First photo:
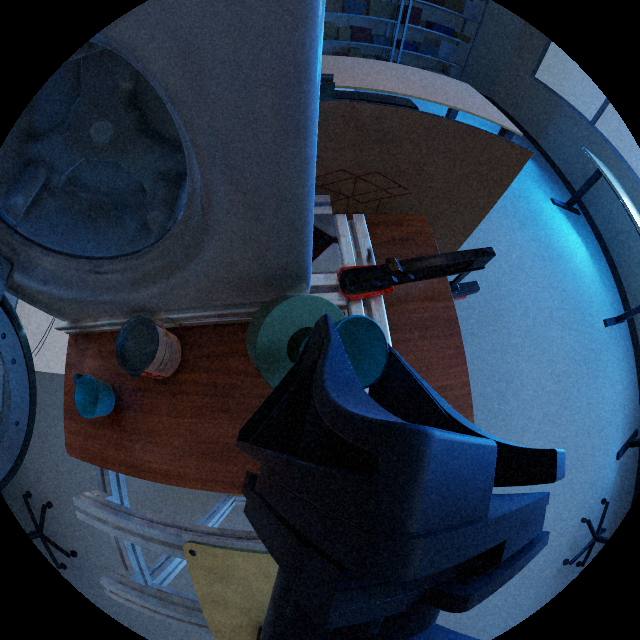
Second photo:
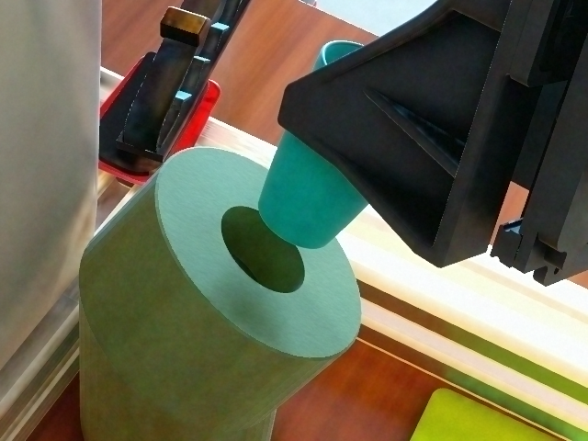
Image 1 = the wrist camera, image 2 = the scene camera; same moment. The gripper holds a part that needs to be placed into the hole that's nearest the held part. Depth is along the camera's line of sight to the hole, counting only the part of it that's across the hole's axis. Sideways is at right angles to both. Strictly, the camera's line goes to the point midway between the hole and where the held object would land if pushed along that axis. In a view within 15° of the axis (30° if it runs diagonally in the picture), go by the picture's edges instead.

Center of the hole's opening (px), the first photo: (307, 348)
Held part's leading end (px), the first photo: (315, 352)
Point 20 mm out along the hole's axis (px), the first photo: (318, 354)
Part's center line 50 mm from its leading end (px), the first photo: (356, 352)
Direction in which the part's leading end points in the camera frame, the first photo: [-0.45, 0.11, 0.88]
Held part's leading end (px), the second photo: (292, 222)
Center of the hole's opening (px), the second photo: (263, 248)
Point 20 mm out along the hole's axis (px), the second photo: (304, 210)
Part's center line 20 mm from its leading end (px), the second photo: (324, 173)
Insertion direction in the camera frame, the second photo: [-0.63, 0.58, 0.52]
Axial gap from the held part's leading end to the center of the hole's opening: 13.7 mm
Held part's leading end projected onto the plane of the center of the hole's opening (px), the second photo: (264, 248)
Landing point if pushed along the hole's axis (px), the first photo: (308, 348)
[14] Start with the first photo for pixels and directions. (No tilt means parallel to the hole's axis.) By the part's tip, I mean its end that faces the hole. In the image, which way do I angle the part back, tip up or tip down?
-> Tip up
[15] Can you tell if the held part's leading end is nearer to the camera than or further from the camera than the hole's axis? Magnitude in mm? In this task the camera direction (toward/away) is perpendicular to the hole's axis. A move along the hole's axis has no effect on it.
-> Further, 0.6 mm
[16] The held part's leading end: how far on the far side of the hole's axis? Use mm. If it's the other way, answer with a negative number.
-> 0.6
